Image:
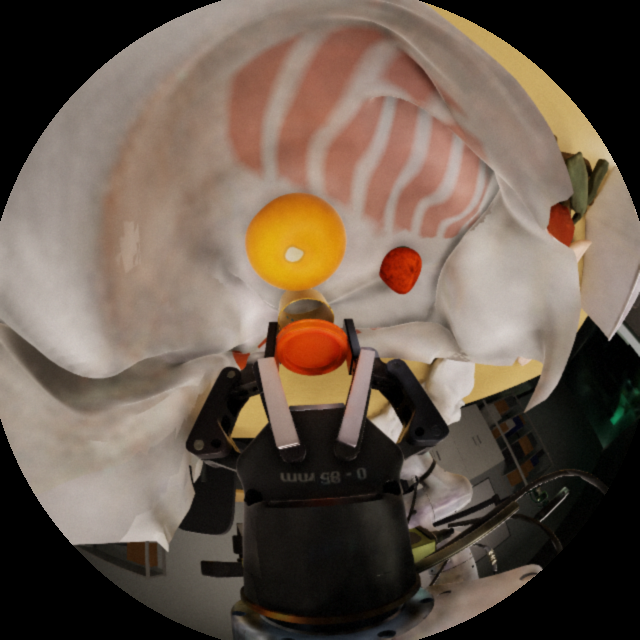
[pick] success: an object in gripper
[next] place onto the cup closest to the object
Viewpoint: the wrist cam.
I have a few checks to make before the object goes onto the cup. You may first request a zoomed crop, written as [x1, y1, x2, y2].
[260, 260, 370, 370]
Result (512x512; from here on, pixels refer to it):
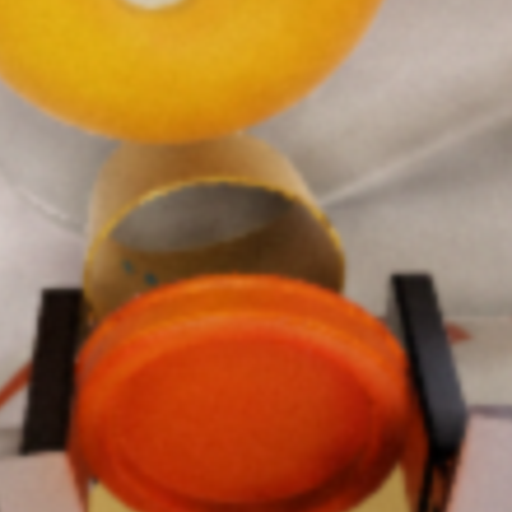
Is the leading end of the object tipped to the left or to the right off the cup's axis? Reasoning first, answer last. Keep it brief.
Leading end at (242, 402)
10 mm back along its center line: (243, 449)
If it were straight, that would be at (251, 450)
The difference has a component of 7.9 px to the left
At about 6.81 px/mm, that's 7.9 / 6.81 = 1.2 mm
Its back end leans asin(1.2 / 10) = 7° that way, so its leading end points to the right
Answer: right
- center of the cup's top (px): (217, 285)
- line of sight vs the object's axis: 45°
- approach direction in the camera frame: [-0.16, -0.62, 0.77]
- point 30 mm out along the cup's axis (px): (239, 409)
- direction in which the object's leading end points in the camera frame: [-0.04, -0.62, 0.79]
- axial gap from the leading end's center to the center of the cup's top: 28.1 mm
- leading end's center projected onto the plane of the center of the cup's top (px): (221, 287)
